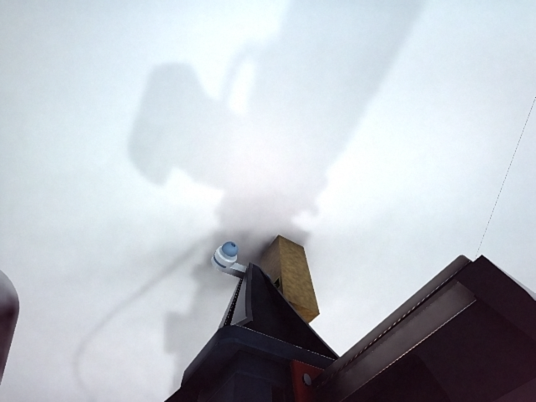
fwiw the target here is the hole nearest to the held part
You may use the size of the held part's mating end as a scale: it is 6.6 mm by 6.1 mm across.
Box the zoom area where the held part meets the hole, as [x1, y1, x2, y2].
[210, 220, 310, 320]
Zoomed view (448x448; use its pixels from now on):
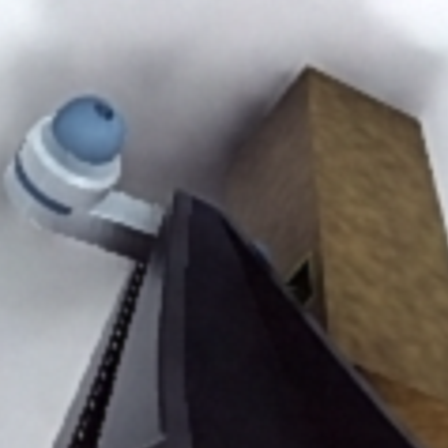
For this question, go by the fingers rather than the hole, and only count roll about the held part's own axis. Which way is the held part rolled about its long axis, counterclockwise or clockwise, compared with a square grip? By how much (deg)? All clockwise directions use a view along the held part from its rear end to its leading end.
Hard to tell from this view: probably between 9° clockwise and 29° counterclockwise. A closer look or another angle would help.
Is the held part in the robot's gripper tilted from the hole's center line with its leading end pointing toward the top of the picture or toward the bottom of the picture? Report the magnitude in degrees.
up, 1°
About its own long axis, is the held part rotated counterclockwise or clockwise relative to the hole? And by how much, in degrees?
Unclear from this view: somewhere between 7° clockwise and 31° counterclockwise. A closer look or another angle would help.
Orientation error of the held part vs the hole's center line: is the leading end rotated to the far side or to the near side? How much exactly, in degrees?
far side, 3°
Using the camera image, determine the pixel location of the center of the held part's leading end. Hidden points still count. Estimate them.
[260, 275]
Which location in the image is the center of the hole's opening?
[298, 290]
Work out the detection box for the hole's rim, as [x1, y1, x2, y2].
[285, 256, 311, 324]
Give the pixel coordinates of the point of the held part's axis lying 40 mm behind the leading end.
[20, 178]
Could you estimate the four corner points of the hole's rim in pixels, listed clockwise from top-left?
[309, 256], [311, 296], [286, 324], [285, 283]
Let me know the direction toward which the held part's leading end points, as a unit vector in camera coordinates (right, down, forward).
[0.84, 0.46, 0.30]
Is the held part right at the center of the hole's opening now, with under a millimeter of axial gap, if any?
no
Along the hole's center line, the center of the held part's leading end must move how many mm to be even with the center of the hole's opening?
5.8 mm
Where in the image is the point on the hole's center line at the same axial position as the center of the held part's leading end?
[266, 276]
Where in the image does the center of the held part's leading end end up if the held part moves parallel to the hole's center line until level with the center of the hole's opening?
[292, 289]
